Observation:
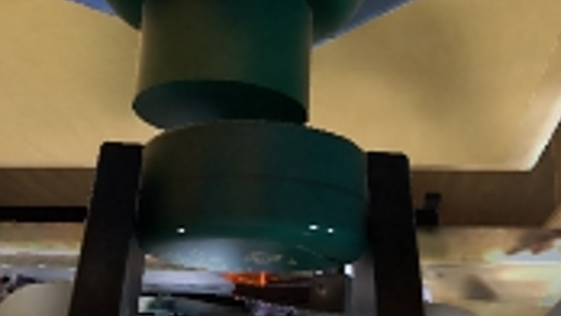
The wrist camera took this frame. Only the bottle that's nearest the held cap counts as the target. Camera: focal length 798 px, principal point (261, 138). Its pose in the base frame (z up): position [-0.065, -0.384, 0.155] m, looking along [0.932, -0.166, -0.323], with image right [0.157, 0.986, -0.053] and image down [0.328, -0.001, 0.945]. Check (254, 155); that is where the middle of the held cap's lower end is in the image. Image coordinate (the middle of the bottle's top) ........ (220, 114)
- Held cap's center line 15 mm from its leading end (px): (251, 239)
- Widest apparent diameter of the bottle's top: 178 px
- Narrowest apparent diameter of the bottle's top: 62 px
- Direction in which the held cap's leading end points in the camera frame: [0.03, -0.95, 0.31]
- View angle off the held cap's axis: 73°
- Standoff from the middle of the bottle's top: 6.4 mm
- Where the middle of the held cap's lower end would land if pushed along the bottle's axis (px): (256, 121)
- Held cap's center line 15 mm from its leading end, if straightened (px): (250, 239)
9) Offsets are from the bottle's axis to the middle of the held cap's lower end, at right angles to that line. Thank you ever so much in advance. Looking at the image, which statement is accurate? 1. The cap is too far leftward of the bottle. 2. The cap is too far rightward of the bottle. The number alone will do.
2
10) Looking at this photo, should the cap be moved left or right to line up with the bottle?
It should be moved left.
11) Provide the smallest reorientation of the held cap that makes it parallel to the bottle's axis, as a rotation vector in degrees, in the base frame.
[1, -1, 0]
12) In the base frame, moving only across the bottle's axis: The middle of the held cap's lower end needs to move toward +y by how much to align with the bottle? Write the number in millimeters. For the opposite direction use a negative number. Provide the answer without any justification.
-5.8
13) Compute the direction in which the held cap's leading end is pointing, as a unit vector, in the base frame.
[-0.02, -0.02, -1.00]
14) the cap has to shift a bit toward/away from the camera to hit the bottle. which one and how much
toward, 2.7 mm
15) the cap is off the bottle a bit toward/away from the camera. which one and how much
away, 2.7 mm
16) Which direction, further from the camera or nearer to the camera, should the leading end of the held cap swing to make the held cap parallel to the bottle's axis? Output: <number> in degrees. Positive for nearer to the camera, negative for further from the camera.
-1
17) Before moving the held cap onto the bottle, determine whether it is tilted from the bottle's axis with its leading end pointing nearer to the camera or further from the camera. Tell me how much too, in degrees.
Nearer, 1°
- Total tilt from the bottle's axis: 1°
